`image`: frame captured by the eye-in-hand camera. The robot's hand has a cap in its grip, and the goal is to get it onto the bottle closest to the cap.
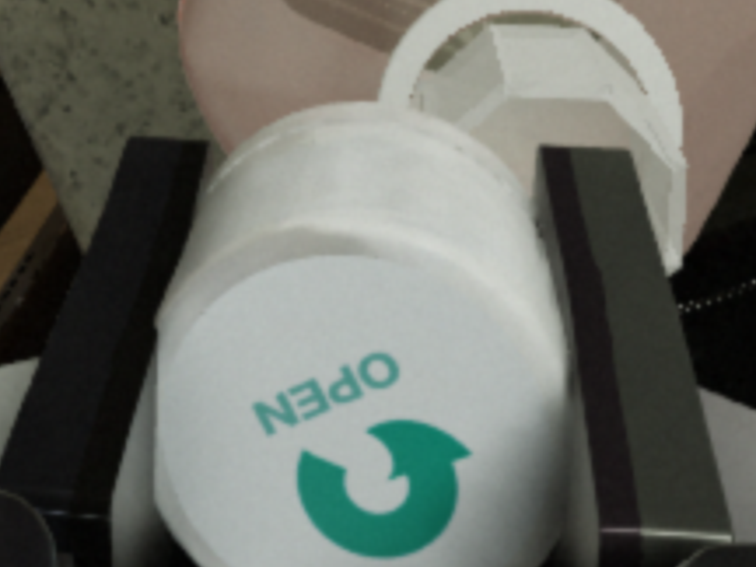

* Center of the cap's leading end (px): (368, 278)
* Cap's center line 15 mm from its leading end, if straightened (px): (361, 384)
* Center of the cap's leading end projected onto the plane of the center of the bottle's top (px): (371, 225)
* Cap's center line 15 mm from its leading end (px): (363, 380)
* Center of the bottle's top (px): (553, 207)
